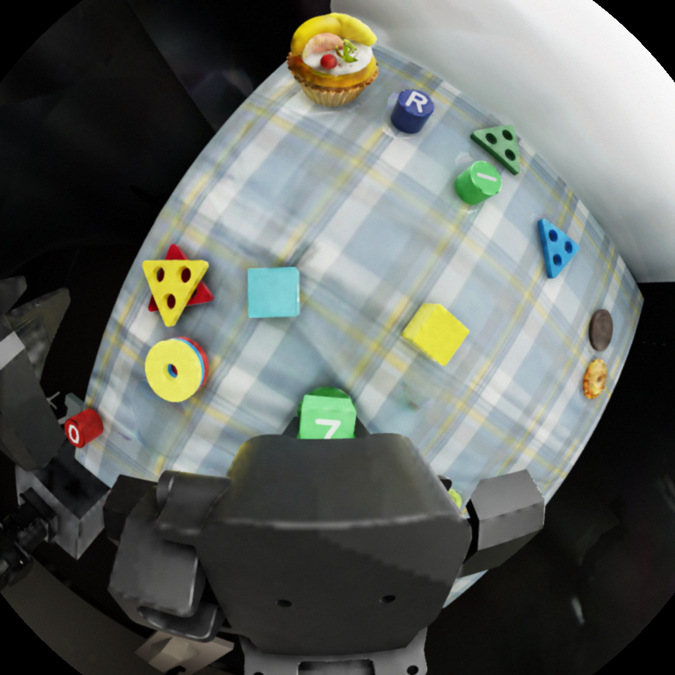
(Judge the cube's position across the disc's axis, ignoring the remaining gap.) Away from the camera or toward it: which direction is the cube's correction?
Away from the camera.
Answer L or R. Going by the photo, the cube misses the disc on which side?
L
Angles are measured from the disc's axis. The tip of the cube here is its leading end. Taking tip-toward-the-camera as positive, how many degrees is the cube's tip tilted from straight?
-5 degrees
